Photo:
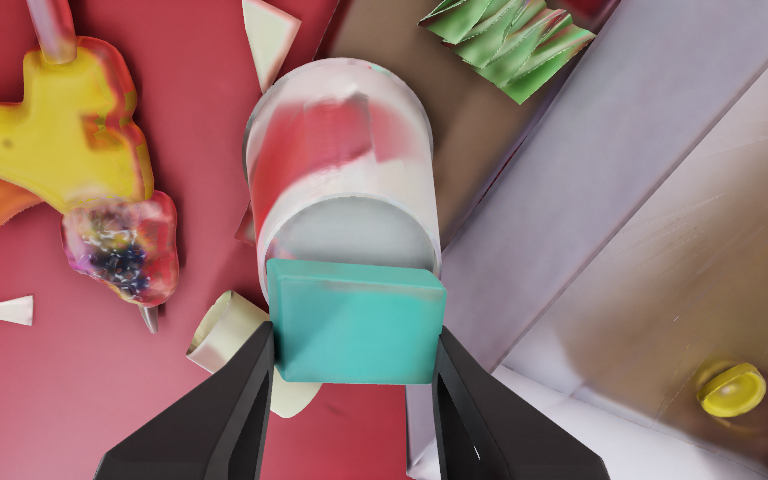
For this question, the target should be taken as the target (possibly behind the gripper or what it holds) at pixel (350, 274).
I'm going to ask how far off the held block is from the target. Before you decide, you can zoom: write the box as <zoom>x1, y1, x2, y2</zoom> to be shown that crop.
<zoom>170, 90, 560, 480</zoom>
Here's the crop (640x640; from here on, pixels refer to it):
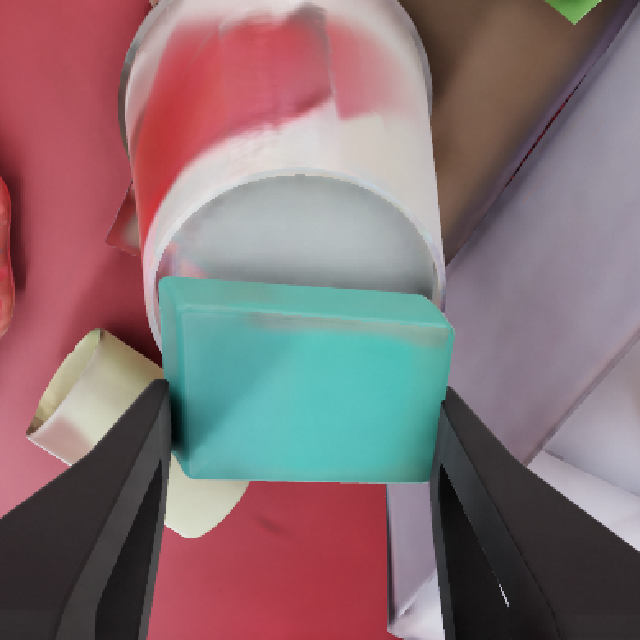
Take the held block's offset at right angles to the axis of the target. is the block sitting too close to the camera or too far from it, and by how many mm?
too far from the camera, 11.7 mm
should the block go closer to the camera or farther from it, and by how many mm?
closer to the camera, 11.7 mm
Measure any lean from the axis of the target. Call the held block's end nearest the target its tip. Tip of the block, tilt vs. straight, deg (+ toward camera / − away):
2.6°
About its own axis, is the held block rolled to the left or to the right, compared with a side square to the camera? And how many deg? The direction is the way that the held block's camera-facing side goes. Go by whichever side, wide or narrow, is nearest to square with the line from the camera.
right, 1.6 degrees
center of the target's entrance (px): (295, 303)
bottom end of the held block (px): (294, 369)
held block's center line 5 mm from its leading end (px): (294, 388)
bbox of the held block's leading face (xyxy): [158, 274, 435, 452]
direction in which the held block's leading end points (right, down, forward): [-0.05, -0.55, 0.83]
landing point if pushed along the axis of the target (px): (294, 356)
